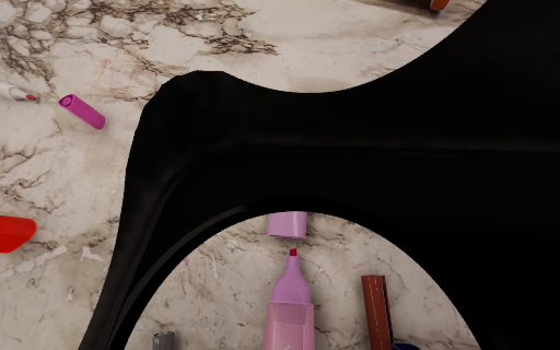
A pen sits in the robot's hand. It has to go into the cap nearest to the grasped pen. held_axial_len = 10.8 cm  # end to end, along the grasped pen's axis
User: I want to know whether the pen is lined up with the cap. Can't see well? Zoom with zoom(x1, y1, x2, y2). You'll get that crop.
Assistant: zoom(250, 210, 360, 320)
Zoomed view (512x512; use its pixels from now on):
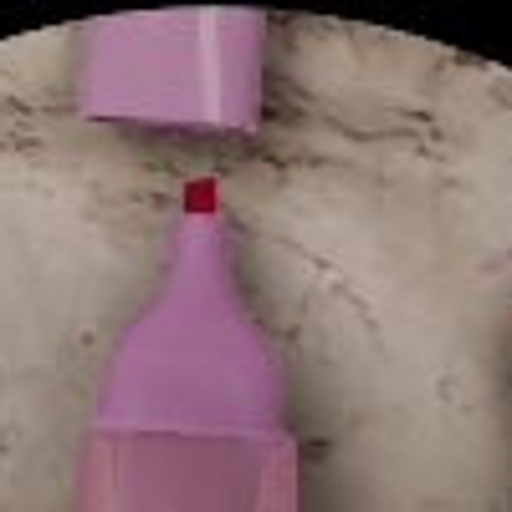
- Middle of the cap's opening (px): x=166, y=124
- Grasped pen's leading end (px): x=201, y=176
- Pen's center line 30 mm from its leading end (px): x=189, y=428
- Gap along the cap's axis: 6.3 mm
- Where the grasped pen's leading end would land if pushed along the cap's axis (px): x=204, y=127
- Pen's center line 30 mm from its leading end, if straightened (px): x=185, y=425
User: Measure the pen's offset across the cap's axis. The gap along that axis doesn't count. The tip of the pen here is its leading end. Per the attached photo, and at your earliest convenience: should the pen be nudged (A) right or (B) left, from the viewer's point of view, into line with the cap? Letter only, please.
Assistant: B
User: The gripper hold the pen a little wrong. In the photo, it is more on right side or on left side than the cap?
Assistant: Right side
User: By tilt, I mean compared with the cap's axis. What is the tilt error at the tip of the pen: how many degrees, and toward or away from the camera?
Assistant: 17° away from the camera
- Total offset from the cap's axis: 5.2 mm
